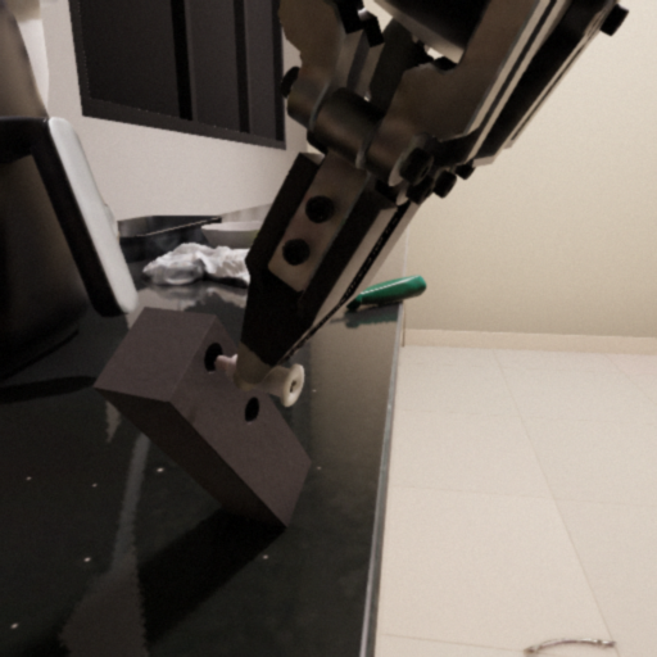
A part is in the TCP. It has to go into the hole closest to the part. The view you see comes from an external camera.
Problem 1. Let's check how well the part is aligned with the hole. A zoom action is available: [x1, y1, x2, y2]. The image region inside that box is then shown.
[150, 260, 310, 420]
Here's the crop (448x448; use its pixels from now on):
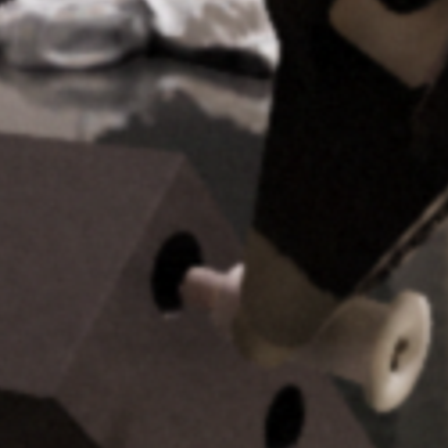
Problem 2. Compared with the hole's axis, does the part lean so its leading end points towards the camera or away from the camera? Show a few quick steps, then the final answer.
If it were straight, the part would be seen about 56° from end-on
It's seen about 60° from end-on
Its back end leans 60 - 56 = 4° away from the camera, so its leading end points towards the camera
So: towards
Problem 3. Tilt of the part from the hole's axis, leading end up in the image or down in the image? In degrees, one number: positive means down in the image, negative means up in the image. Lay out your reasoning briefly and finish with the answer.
Leading end at x=188, y=283
20 mm back along its center line: x=371, y=343
If it were straight, that would be at x=371, y=312
The difference has a component of 30.5 px down in the image
At about 11.15 px/mm, that's 30.5 / 11.15 = 2.7 mm
Its back end leans asin(2.7 / 20) = 8° that way, so its leading end points up in the image
So: -8
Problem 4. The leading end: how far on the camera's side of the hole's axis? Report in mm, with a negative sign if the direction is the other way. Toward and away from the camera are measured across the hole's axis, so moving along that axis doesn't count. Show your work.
Leading end at x=188, y=283, hole at x=177, y=274
Gap along the axis ≈ 2.7 mm
Pushed straight in, it lands at x=164, y=280
Its miss has a component of 11.8 px towards the camera
Scale that way ≈ 6.04 px/mm
Offset = 11.8 / 6.04 = 2.0 mm
So: 2.0
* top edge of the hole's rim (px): x=185, y=231
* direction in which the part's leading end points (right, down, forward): [-0.90, -0.25, 0.35]
